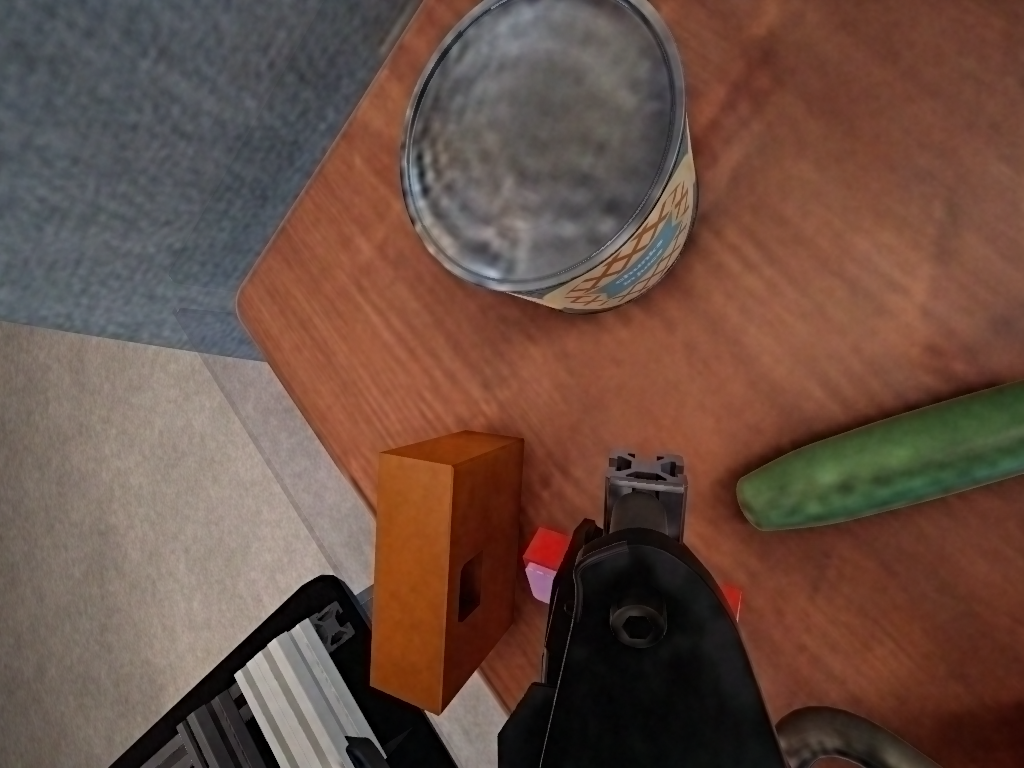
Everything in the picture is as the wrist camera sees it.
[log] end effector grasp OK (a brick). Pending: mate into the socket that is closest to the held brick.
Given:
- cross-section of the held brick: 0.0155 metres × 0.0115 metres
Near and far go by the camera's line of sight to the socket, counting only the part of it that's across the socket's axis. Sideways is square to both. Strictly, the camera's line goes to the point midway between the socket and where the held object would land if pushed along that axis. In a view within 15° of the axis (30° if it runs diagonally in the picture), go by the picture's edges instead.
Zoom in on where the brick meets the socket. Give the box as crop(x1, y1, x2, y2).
crop(350, 410, 630, 690)
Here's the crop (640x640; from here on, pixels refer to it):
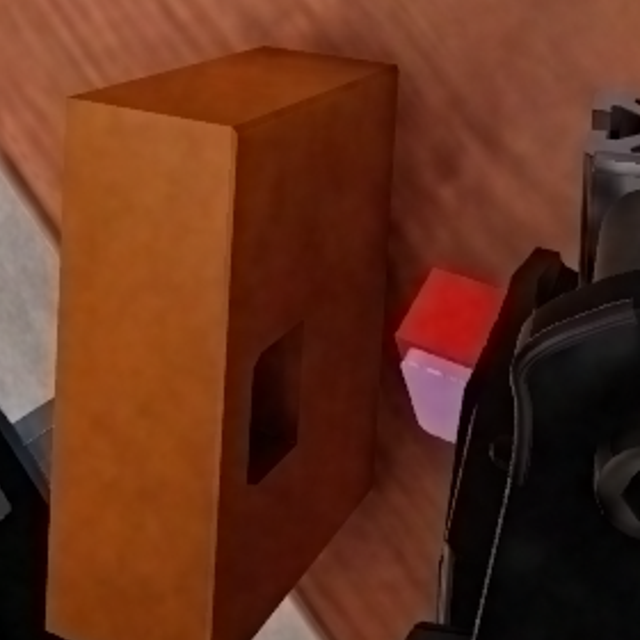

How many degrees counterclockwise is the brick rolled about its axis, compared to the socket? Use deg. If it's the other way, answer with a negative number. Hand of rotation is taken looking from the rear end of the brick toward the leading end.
33

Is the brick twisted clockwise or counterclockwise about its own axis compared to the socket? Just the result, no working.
counterclockwise

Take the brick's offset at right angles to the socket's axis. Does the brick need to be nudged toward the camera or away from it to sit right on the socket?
Away from it

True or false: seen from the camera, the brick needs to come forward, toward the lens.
False

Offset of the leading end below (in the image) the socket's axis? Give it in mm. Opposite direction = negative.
-10.1

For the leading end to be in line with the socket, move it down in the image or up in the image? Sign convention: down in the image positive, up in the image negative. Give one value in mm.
10.1

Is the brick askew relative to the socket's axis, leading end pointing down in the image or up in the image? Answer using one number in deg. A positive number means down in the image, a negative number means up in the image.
-5

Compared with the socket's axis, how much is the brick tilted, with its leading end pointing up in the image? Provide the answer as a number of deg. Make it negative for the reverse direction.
5

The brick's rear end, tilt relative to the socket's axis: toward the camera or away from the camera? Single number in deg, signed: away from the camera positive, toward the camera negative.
-5

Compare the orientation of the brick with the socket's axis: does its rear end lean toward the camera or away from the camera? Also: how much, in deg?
toward, 5°

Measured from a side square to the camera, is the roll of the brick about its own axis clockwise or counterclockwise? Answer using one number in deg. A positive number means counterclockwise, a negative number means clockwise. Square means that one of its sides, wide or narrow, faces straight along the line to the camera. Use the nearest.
-29

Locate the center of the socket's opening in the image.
[276, 403]

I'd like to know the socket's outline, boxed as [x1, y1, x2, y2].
[246, 318, 304, 495]

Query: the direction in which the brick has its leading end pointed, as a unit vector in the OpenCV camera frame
[-0.85, -0.12, 0.51]

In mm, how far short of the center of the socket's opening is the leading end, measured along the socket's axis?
19.6 mm

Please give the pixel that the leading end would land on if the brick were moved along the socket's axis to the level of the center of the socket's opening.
[273, 310]

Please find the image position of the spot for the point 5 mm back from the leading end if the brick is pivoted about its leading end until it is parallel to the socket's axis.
[464, 360]
